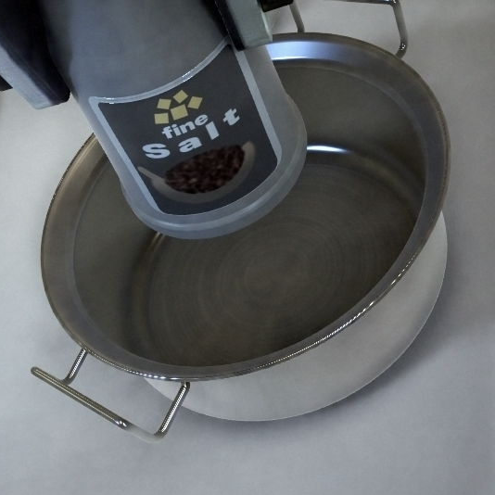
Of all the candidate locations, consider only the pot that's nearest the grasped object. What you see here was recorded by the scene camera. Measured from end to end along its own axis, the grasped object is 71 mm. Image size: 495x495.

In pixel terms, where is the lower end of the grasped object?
[214, 162]

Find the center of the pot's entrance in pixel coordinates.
[223, 186]

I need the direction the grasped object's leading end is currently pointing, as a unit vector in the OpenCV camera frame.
[0.37, 0.50, 0.78]

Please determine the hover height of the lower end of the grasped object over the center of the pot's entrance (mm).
3.6 mm

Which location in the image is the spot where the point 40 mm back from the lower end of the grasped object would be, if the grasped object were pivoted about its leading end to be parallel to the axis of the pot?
[141, 36]

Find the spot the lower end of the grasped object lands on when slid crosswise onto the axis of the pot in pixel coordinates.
[218, 176]

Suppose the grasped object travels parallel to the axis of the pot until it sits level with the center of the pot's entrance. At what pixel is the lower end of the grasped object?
[219, 171]

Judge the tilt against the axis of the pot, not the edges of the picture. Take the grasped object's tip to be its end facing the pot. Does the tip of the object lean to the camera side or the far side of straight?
It leans to the far side, by 5°.

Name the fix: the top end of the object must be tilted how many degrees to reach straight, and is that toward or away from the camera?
5 degrees away from the camera

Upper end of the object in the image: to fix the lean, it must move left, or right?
left

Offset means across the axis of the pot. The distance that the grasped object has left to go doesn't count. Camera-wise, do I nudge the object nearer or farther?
nearer

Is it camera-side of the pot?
No.

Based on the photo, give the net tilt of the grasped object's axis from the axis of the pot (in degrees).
5°
